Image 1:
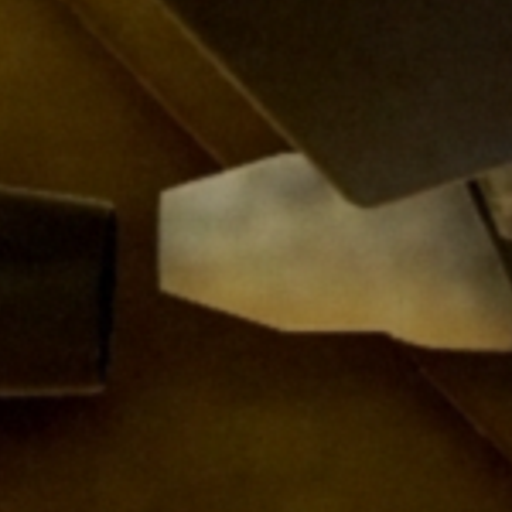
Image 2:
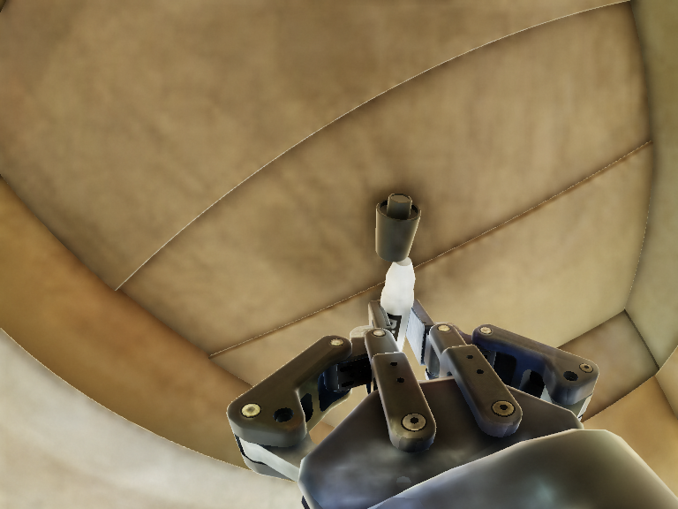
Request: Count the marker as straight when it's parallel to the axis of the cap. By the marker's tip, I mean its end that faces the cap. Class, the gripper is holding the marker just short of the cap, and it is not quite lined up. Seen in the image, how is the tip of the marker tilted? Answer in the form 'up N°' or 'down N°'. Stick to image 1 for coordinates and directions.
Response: down 3°
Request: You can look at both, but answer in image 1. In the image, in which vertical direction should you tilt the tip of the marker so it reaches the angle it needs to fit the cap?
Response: Up
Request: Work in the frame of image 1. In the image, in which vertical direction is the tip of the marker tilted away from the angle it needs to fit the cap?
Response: Down
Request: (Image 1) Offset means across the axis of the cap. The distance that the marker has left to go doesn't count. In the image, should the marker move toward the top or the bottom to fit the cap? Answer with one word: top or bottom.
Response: bottom
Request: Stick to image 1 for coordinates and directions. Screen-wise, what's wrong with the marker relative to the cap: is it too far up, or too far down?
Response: It's too far up on the screen.
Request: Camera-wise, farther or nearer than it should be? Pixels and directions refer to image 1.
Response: Farther
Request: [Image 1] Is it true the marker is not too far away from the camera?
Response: No
